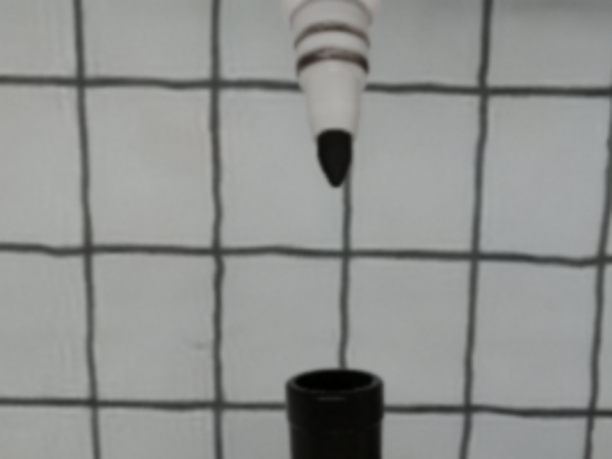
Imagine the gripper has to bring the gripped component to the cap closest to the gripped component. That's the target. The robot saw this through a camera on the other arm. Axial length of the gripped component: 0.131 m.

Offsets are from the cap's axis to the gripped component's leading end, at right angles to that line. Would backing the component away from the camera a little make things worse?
No
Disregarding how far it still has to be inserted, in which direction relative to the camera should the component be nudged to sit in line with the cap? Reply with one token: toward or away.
away
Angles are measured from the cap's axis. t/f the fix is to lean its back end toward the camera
true
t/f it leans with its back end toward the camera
false
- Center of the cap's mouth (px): (334, 380)
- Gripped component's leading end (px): (335, 185)
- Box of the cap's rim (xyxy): [295, 369, 373, 391]
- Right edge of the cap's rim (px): (373, 379)
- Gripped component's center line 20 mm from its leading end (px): (332, 70)
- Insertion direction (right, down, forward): [0.03, 0.97, 0.22]
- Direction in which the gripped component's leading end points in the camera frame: [0.02, 0.95, -0.30]
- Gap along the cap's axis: 0.0316 m
